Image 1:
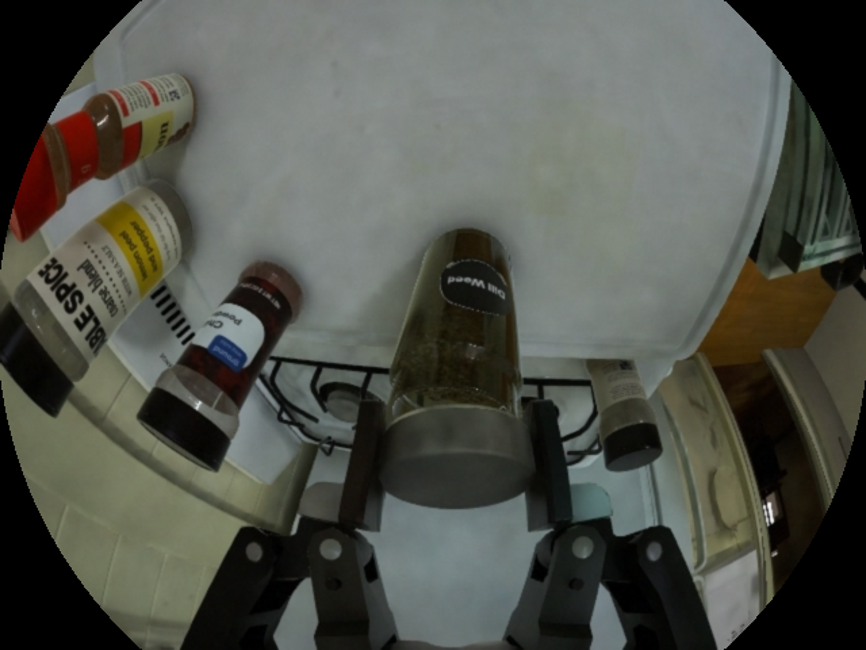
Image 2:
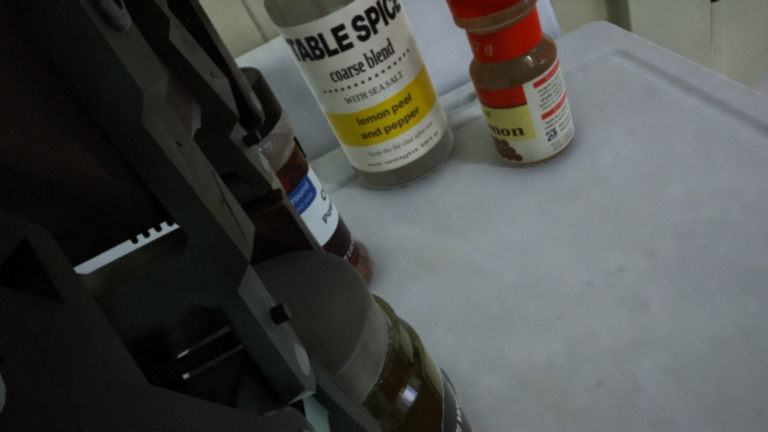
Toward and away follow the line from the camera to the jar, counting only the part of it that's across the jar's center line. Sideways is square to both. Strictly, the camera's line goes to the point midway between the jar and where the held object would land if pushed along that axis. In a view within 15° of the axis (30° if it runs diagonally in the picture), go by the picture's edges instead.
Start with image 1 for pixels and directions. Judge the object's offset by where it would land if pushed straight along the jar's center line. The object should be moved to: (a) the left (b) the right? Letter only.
a

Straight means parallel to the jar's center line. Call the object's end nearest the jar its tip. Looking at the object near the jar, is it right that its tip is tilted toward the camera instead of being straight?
No

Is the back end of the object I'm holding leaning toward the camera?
Yes.

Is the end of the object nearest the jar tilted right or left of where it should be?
left

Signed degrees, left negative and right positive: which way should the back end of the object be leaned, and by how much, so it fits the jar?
-6°

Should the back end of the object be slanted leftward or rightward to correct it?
It should be slanted leftward.

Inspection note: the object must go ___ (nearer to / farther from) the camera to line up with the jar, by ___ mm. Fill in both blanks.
Nearer to, 5.2 mm

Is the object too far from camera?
Yes

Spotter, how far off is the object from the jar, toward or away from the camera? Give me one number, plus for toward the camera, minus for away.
-5.2 mm
